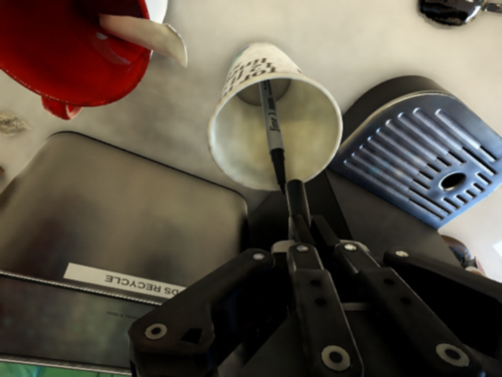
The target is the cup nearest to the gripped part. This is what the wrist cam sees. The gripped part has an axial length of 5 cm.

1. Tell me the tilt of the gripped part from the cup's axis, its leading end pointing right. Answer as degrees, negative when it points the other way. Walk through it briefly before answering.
Leading end at [294, 186]
20 mm back along its center line: [298, 207]
If it were straight, that would be at [300, 207]
The difference has a component of 1.9 px left
At about 1.65 px/mm, that's 1.9 / 1.65 = 1.2 mm
Its back end leans asin(1.2 / 20) = 3° that way, so its leading end points right
Answer: 3
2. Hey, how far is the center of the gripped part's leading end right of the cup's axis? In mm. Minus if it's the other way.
5.4
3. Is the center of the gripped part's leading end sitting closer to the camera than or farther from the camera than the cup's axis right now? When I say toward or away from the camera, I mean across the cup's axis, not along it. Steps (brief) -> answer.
Leading end at [294, 186], cup at [275, 141]
Gap along the axis ≈ 19.6 mm
Pushed straight in, it lands at [290, 168]
Its miss has a component of 29.6 px farther from the camera
Scale that way ≈ 1.19 px/mm
Offset = 29.6 / 1.19 = 24.9 mm
Answer: farther
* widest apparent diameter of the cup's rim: 128 px
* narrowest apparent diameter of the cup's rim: 108 px
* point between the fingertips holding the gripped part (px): [303, 232]
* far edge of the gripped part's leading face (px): [296, 192]
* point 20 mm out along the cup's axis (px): [279, 158]
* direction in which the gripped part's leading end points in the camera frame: [-0.01, -0.67, 0.74]
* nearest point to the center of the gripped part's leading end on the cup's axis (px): [279, 158]
